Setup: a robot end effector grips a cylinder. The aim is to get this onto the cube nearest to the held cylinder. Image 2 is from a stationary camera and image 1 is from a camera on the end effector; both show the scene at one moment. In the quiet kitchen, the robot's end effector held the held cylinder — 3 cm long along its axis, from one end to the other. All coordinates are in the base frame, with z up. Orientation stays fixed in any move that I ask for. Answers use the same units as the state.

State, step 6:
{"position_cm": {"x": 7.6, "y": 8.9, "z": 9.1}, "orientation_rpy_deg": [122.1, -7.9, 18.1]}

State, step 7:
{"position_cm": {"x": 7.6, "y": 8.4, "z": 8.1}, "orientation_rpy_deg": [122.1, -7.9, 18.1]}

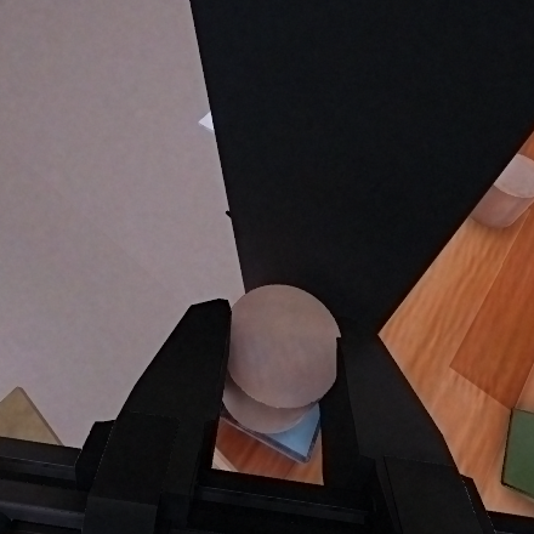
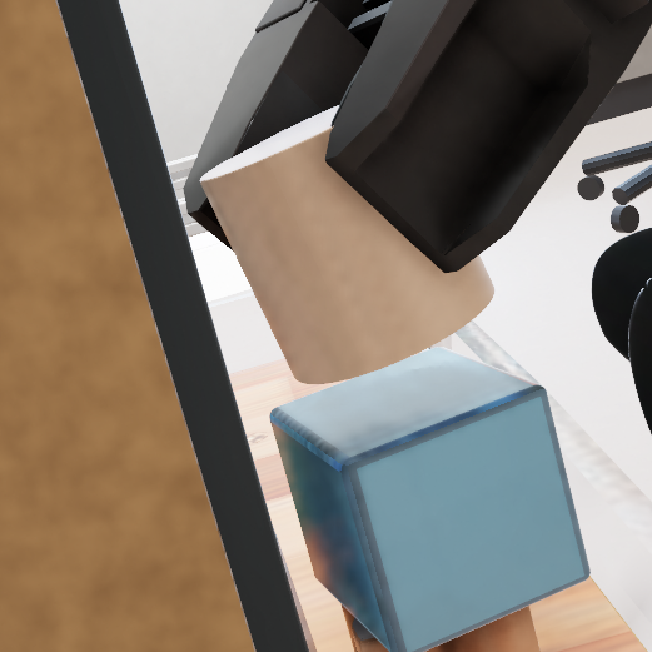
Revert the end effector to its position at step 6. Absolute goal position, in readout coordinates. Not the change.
{"x": 7.6, "y": 8.9, "z": 9.1}
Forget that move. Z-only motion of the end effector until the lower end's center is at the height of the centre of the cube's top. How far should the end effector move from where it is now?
{"x": 0.0, "y": 0.0, "z": -1.0}
